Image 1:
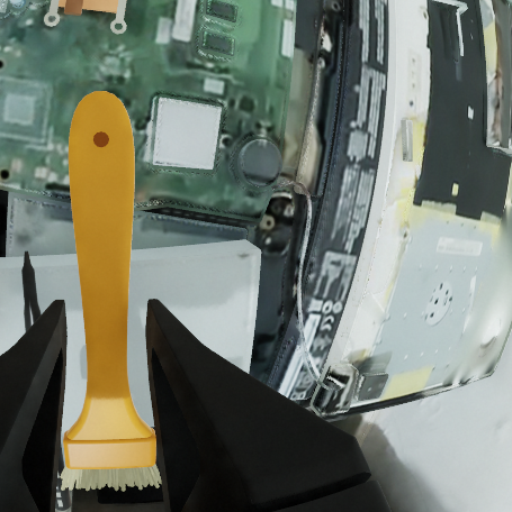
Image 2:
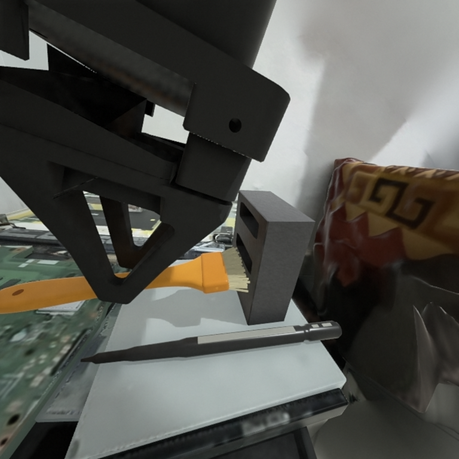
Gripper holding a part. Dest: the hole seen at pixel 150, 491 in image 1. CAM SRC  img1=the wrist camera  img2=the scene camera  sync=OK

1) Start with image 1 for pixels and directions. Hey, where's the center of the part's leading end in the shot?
(111, 485)

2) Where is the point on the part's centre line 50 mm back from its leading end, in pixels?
(107, 375)

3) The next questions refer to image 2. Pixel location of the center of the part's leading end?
(243, 266)

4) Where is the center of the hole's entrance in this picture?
(243, 251)

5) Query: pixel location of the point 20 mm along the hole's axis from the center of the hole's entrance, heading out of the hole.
(214, 252)

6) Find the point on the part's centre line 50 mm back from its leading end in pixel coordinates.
(161, 277)

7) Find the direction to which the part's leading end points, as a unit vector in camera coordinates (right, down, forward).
[0.99, -0.10, 0.13]

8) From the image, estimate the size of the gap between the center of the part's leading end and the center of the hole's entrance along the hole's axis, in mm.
3.5 mm

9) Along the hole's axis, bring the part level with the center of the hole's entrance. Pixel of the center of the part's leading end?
(248, 265)

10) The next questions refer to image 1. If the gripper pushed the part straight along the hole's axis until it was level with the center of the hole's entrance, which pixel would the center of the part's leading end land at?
(112, 490)

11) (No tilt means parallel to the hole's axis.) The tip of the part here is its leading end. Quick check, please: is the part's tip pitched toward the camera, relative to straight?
Yes

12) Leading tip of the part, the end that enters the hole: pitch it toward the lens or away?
Away

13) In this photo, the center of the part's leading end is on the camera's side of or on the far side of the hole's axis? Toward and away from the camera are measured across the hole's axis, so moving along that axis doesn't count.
Far side

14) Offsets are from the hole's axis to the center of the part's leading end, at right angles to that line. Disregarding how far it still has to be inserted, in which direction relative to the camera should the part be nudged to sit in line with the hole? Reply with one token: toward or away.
toward

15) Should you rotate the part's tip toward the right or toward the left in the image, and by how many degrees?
Toward the right, 2°

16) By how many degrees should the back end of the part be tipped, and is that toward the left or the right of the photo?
2°, toward the left.

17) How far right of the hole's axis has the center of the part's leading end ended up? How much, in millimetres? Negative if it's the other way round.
-14.3
